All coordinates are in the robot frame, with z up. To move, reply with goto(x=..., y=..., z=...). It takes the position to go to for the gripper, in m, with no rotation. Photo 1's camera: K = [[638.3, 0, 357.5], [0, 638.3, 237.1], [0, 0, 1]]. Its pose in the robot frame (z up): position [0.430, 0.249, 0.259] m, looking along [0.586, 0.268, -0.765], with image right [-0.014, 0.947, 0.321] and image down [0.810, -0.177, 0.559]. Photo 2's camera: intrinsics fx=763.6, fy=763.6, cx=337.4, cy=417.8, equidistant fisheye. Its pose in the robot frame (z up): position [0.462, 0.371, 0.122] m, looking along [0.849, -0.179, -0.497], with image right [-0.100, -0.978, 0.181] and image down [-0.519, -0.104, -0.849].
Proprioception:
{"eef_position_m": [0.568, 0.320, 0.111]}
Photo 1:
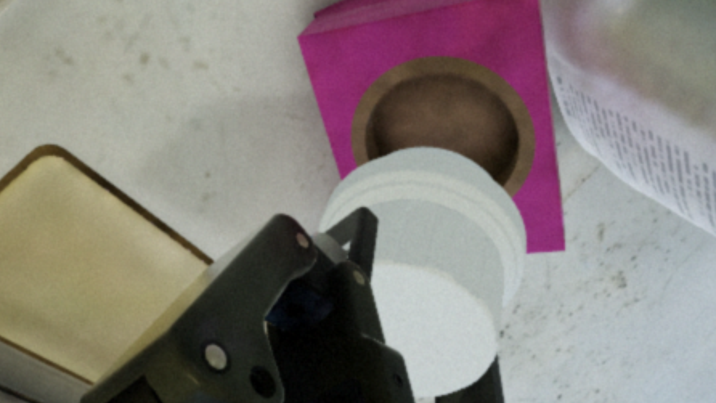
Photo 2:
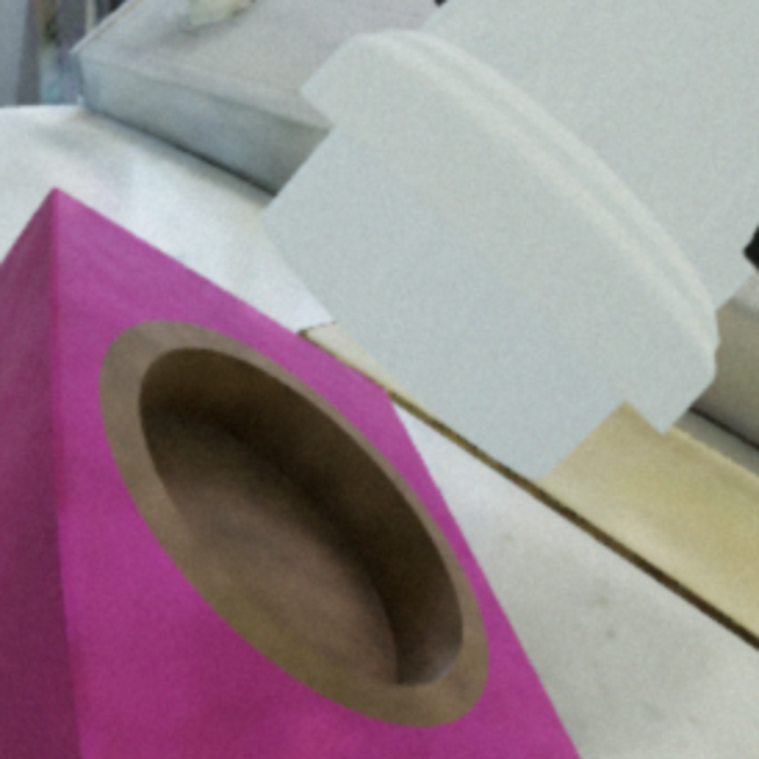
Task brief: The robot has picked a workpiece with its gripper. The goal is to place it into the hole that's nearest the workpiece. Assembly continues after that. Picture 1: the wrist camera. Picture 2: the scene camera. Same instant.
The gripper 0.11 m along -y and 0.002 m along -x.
goto(x=0.566, y=0.210, z=0.111)
